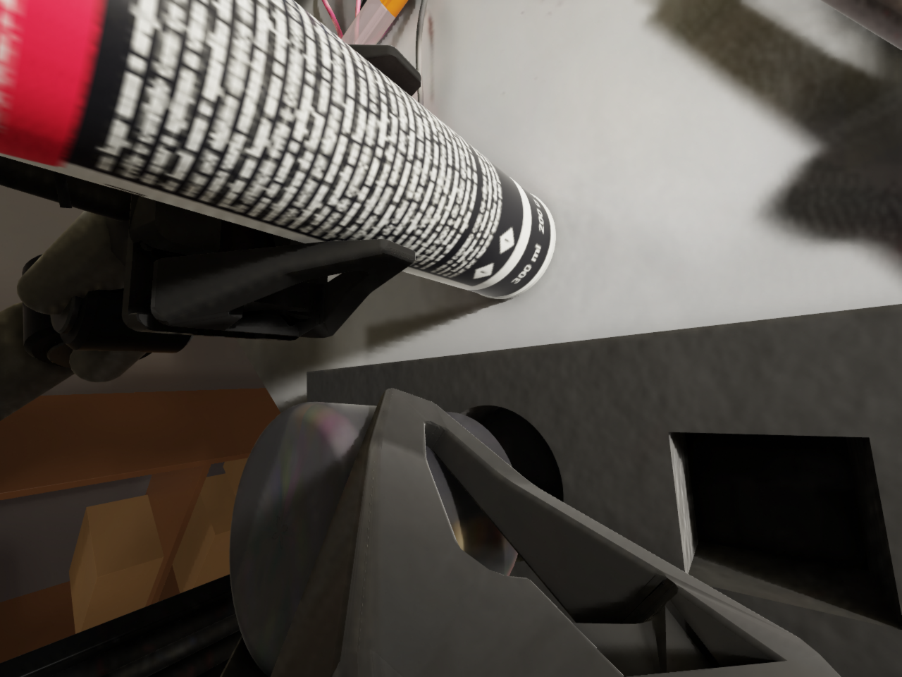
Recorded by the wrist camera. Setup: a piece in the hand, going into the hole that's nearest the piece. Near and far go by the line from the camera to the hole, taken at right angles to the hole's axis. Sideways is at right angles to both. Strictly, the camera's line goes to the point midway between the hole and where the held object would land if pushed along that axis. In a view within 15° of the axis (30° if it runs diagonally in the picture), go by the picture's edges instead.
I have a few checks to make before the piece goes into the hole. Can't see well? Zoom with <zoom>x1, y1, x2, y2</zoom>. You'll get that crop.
<zoom>140, 127, 690, 677</zoom>
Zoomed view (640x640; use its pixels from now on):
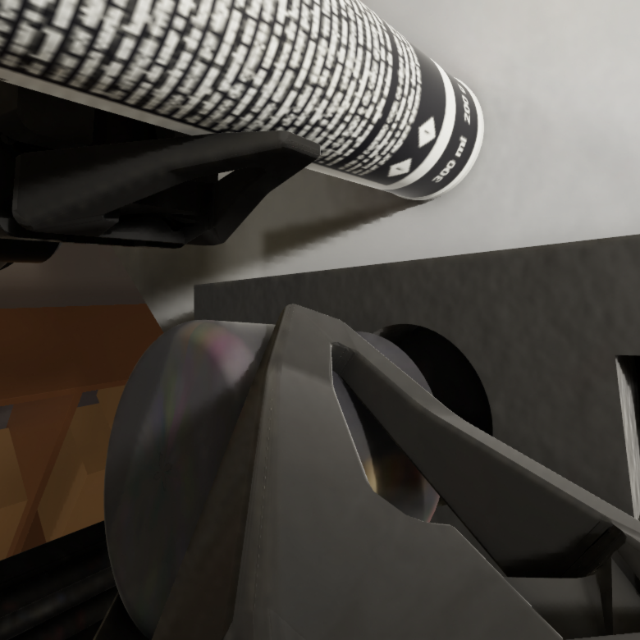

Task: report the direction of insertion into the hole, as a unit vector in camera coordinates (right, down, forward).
[0.61, 0.07, 0.79]

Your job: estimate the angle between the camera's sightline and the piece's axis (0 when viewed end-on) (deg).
41°

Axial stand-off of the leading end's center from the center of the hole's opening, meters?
0.0315 m

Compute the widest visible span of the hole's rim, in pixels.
188 px

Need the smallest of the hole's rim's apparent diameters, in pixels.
143 px

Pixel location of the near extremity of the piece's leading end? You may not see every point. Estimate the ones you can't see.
(436, 403)

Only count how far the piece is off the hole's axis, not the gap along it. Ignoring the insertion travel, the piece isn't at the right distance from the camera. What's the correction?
Move it farther from the camera.

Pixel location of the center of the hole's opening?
(408, 412)

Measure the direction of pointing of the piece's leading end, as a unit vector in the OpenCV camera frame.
[0.64, 0.20, 0.74]

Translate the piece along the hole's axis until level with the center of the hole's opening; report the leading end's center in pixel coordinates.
(416, 410)

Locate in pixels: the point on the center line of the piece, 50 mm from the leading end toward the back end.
(165, 470)

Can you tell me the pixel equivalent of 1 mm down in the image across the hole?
3.4

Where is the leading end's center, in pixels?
(352, 437)

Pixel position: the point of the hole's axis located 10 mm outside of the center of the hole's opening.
(390, 419)

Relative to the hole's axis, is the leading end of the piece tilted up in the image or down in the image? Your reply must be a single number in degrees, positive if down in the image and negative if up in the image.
8

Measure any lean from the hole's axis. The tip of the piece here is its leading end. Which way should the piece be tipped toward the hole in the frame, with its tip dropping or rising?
rising
